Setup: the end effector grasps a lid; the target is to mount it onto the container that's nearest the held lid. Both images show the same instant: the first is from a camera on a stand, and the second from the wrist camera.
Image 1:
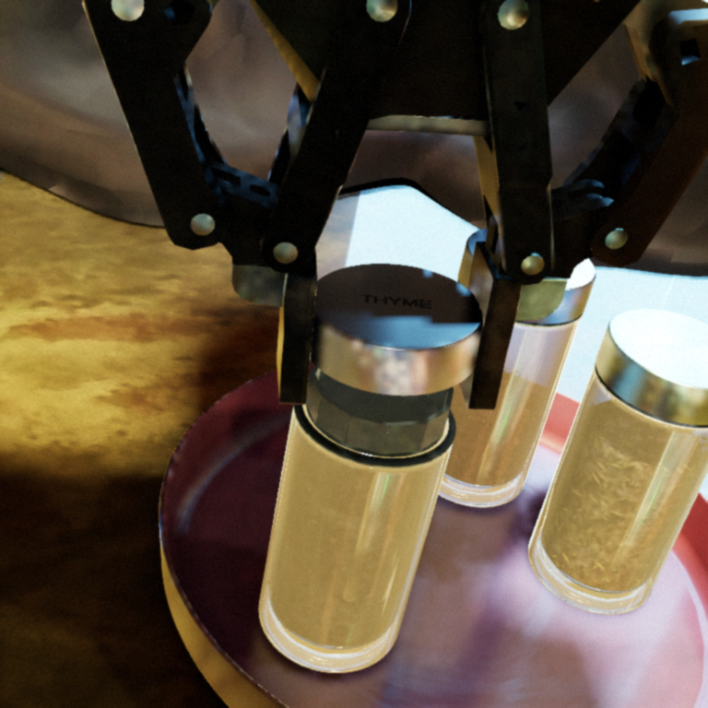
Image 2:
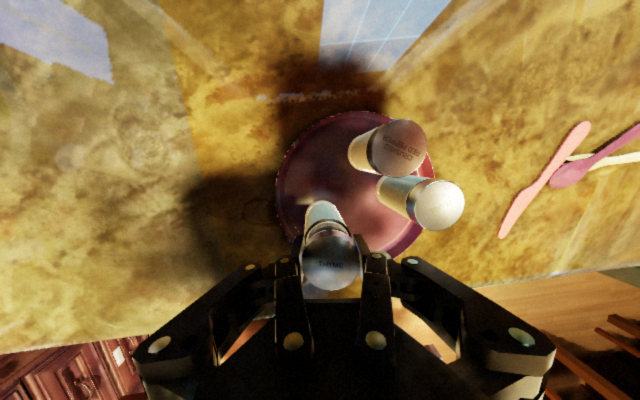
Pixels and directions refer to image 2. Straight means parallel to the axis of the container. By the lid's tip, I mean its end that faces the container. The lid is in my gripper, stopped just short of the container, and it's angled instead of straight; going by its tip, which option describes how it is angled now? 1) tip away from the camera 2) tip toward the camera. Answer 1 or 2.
1
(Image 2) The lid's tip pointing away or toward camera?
away
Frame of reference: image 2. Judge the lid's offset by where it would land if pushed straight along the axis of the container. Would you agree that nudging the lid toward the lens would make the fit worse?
No
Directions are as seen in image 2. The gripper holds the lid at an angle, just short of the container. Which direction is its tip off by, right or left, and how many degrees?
Right, 5 degrees
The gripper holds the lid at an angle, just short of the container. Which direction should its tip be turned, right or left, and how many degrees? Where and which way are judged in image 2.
Left, 5 degrees
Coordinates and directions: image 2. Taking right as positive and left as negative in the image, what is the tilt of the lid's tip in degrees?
5°
